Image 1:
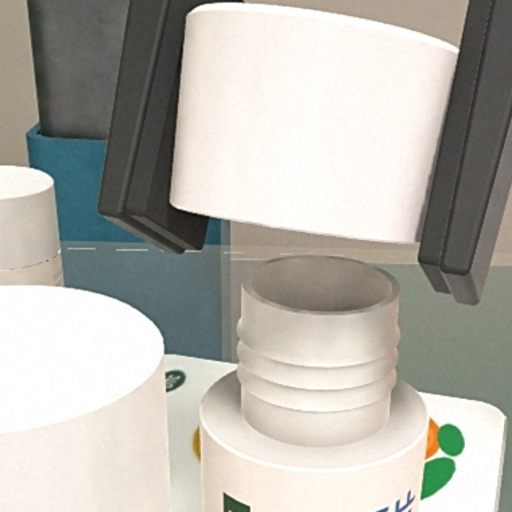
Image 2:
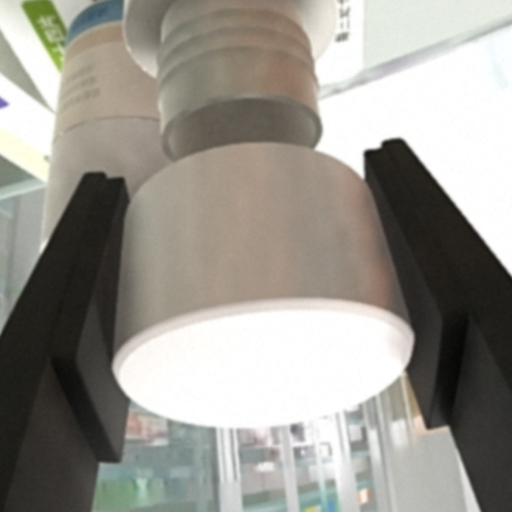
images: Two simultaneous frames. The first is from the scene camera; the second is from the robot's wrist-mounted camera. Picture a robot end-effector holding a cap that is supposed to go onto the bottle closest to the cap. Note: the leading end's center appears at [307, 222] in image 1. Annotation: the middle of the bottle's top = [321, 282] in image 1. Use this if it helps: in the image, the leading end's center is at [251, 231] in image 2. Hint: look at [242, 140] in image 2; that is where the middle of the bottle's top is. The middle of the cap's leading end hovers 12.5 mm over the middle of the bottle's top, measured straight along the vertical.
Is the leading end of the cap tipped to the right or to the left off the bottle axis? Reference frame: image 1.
Left
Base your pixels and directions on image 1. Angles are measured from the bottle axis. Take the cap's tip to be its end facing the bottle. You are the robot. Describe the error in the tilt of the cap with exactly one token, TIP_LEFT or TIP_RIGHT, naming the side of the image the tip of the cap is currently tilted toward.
TIP_LEFT
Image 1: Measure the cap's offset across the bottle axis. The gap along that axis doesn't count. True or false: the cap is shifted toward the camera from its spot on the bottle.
True
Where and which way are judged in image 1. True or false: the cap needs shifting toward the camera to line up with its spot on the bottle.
False
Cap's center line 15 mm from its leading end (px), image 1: [320, 119]
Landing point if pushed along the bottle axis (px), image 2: [244, 164]
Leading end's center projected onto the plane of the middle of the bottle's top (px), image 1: [304, 300]
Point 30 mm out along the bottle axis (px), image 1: [330, 94]
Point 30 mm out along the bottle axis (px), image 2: [260, 323]
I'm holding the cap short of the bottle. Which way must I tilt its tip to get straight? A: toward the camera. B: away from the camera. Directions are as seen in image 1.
B
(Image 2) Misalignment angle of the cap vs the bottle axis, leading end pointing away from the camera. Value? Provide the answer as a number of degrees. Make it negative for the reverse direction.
16
